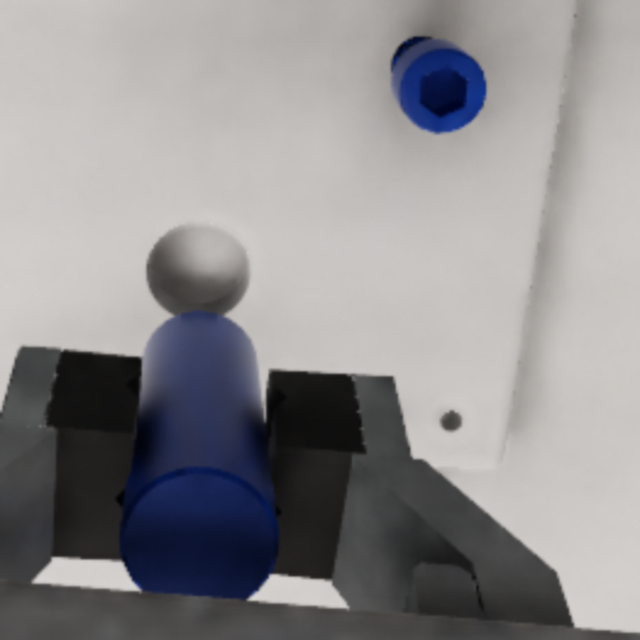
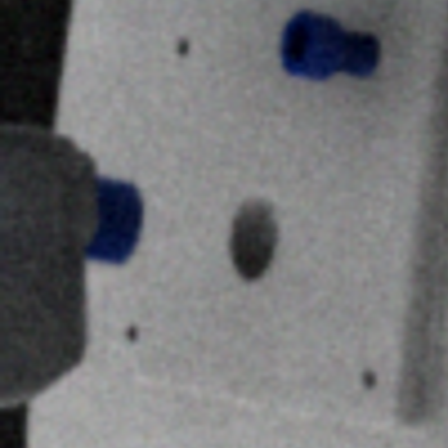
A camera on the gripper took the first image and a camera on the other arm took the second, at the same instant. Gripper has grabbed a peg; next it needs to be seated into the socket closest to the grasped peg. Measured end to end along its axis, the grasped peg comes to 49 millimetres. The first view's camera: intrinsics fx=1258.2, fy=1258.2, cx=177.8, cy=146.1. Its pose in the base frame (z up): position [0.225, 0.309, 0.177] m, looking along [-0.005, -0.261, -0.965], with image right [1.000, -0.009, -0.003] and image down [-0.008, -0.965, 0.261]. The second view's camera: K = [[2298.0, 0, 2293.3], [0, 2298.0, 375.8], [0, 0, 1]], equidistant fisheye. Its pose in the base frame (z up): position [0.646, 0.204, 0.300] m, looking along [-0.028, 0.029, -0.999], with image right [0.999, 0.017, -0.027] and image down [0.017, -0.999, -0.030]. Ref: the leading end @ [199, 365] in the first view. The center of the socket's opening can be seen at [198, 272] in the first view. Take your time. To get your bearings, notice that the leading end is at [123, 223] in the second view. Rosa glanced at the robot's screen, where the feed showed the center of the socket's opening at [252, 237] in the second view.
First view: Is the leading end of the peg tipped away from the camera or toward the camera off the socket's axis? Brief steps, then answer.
If it were straight, the peg would be seen about 25° from end-on
It's seen about 21° from end-on
Its rear end leans 25 - 21 = 4° toward the camera, so its leading end points away from the camera
Answer: away
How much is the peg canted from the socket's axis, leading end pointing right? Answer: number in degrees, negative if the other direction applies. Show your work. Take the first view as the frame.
Leading end at [199, 365]
30 mm back along its center line: [199, 460]
If it were straight, that would be at [202, 477]
The difference has a component of 3.0 px left
At about 8.68 px/mm, that's 3.0 / 8.68 = 0.3 mm
Its rear end leans asin(0.3 / 30) = 1° that way, so its leading end points right
Answer: +1
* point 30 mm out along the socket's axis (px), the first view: [201, 347]
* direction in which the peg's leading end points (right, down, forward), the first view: [0.02, -0.19, 0.98]
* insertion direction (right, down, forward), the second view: [0.03, 0.03, 1.00]
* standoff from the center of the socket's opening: 35.8 mm
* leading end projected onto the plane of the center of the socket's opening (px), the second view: [252, 237]
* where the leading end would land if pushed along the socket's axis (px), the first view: [196, 272]
